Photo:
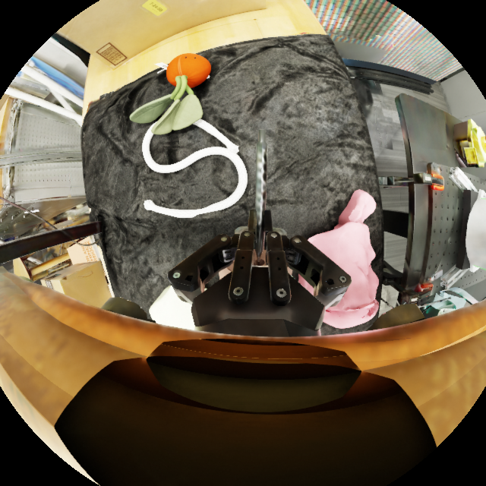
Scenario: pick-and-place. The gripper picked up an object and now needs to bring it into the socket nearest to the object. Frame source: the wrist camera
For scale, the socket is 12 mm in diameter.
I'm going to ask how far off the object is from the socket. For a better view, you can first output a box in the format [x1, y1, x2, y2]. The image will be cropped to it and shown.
[240, 200, 340, 300]
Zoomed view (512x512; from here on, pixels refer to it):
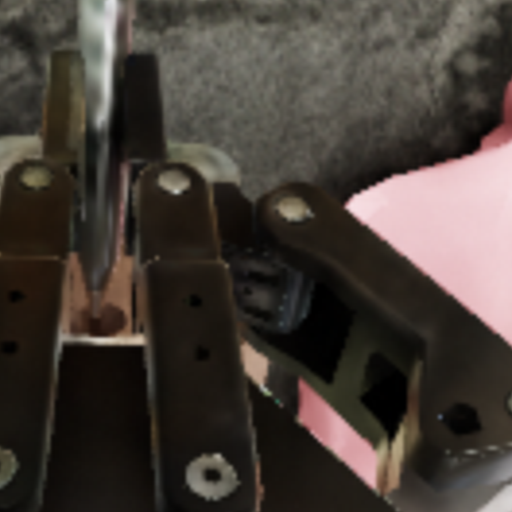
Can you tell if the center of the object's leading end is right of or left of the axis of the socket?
left
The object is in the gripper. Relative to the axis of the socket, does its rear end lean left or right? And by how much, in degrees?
1° right
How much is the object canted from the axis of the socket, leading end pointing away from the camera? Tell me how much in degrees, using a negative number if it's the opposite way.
0
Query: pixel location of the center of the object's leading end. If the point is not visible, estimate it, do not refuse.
[94, 315]
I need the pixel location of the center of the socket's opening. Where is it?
[101, 319]
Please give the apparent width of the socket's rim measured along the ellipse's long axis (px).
52
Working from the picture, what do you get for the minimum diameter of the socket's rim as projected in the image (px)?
34
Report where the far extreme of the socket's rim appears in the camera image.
[101, 302]
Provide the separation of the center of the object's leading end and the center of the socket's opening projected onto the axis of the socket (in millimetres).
3
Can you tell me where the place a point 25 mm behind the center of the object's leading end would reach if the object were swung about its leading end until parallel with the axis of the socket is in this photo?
[95, 227]
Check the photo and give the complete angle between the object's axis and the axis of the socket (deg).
1
